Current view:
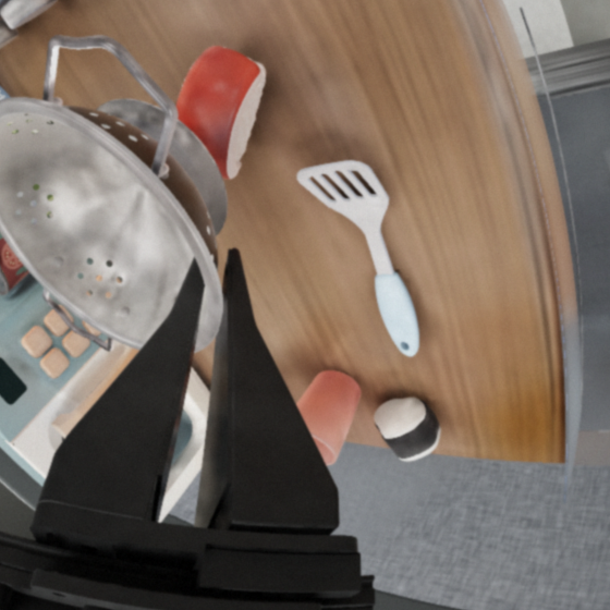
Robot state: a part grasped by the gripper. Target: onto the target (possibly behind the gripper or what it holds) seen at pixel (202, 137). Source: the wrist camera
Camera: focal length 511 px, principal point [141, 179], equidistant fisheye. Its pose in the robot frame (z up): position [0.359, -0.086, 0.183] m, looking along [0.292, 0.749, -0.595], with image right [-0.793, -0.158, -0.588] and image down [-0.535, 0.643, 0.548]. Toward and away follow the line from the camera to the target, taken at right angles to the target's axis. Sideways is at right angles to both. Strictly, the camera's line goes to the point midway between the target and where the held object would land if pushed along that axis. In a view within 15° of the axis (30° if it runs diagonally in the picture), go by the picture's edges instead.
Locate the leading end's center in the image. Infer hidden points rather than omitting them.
[151, 176]
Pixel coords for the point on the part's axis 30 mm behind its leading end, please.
[96, 229]
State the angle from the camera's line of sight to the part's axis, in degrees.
52 degrees
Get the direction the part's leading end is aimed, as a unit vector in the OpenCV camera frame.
[0.59, -0.55, 0.59]
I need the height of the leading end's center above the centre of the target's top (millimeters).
35.1 mm
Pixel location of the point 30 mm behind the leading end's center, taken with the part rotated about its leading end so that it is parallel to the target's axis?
[96, 228]
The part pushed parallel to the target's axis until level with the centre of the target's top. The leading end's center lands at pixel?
[203, 127]
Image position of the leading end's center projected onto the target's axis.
[151, 187]
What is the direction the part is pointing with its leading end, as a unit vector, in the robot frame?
[0.00, 0.00, -1.00]
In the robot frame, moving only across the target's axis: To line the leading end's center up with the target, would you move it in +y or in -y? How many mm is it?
+y, 5.2 mm
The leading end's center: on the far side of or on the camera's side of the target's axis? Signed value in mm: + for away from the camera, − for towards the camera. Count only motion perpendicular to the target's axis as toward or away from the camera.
-4.6
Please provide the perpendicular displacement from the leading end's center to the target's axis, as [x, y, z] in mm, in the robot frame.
[-0.7, 5.2, 0.0]
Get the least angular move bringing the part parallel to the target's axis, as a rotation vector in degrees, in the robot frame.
[0, 0, 0]
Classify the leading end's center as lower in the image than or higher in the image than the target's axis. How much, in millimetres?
Higher, 2.5 mm
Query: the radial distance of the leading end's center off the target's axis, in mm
5.2 mm
